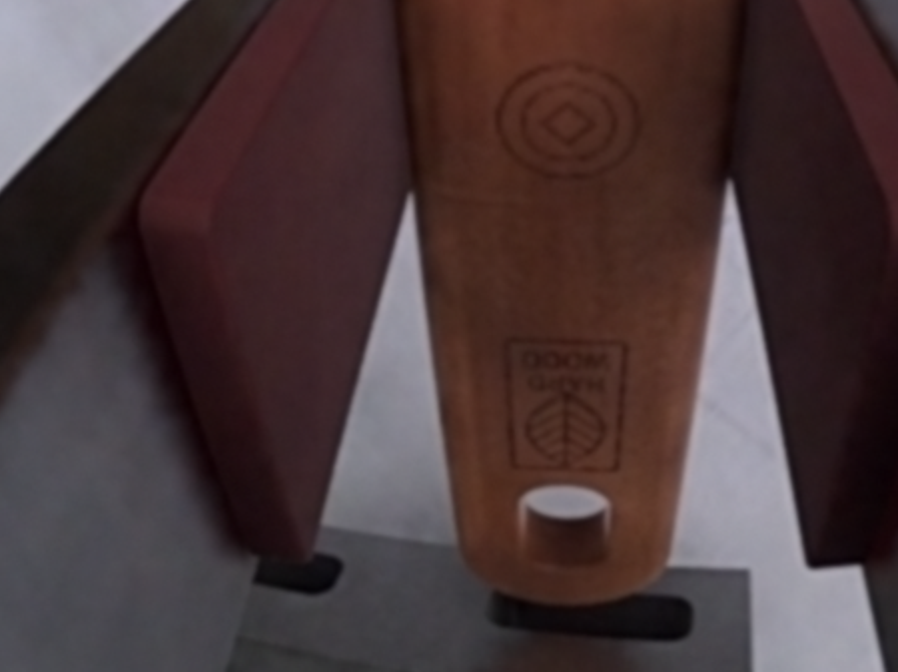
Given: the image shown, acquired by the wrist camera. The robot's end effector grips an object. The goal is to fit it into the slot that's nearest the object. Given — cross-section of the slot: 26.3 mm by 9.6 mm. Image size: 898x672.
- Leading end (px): (564, 583)
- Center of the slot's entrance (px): (589, 612)
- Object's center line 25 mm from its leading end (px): (565, 483)
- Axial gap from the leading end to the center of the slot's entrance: 3.2 mm
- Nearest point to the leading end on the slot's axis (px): (590, 595)
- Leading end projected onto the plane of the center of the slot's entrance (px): (564, 601)
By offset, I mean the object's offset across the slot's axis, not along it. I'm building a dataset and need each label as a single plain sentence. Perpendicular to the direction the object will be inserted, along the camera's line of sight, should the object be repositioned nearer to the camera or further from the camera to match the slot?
It should be repositioned nearer to the camera.
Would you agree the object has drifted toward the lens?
No
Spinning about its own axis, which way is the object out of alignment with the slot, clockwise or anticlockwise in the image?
It's out anticlockwise.
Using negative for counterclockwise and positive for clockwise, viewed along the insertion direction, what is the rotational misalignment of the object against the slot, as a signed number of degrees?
-6.3°
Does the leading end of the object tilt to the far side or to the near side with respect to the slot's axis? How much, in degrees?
22.3 degrees to the far side
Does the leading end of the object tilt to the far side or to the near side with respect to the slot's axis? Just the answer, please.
Far side
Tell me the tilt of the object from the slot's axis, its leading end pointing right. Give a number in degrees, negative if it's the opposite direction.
-0.4
